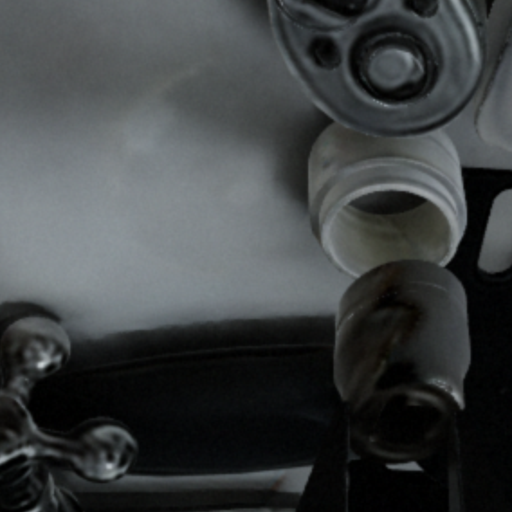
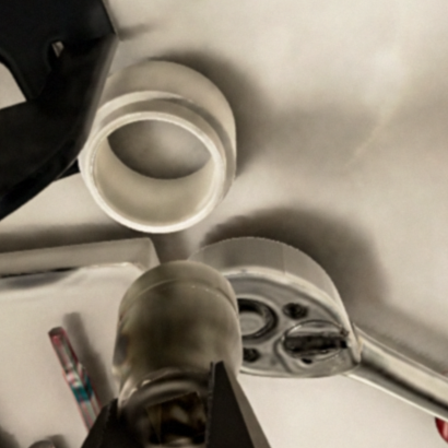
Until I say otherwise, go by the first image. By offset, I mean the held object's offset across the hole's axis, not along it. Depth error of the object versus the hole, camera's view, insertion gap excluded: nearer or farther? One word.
nearer
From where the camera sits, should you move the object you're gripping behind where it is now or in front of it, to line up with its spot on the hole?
Behind
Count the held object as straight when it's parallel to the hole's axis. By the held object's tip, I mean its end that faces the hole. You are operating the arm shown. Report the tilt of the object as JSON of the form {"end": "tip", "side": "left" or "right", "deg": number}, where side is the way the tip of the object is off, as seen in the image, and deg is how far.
{"end": "tip", "side": "right", "deg": 3.7}
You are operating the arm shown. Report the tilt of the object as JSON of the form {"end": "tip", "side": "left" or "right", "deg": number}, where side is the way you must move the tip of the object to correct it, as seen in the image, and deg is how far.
{"end": "tip", "side": "left", "deg": 3.7}
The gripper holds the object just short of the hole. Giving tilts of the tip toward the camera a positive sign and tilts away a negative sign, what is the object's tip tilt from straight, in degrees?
-2.2°
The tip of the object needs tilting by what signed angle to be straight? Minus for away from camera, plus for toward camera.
+2.2°
